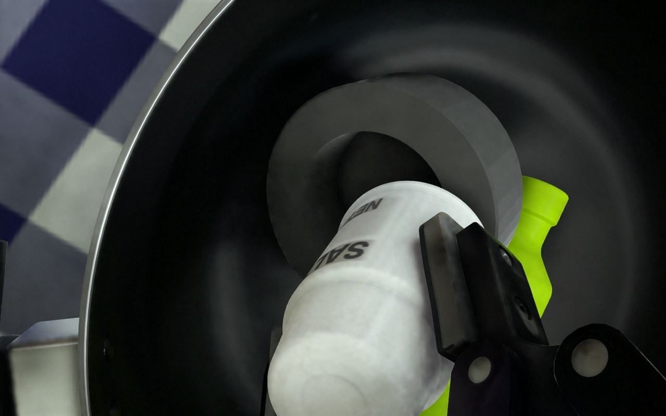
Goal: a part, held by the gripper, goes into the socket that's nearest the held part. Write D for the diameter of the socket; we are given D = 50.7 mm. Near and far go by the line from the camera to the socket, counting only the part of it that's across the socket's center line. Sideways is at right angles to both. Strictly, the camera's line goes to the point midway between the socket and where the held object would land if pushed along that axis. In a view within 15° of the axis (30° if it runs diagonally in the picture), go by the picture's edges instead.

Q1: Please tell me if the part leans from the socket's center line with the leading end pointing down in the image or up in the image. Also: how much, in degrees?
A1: up, 8.0 degrees

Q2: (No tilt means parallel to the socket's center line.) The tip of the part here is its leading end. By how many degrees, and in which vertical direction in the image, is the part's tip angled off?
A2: 8.0° up

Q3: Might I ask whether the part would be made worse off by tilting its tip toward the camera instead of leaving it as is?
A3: No

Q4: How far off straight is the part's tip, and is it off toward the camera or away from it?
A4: 6.0°, away from the camera

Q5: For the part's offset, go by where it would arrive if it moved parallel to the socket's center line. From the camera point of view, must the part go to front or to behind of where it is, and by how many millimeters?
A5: To behind, 7 mm
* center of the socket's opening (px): (370, 211)
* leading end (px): (411, 254)
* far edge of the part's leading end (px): (359, 295)
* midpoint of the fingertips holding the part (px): (377, 278)
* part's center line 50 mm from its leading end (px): (363, 347)
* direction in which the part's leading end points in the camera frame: [0.33, -0.34, 0.88]
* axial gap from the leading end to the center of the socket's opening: 8 mm
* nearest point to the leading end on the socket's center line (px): (359, 219)
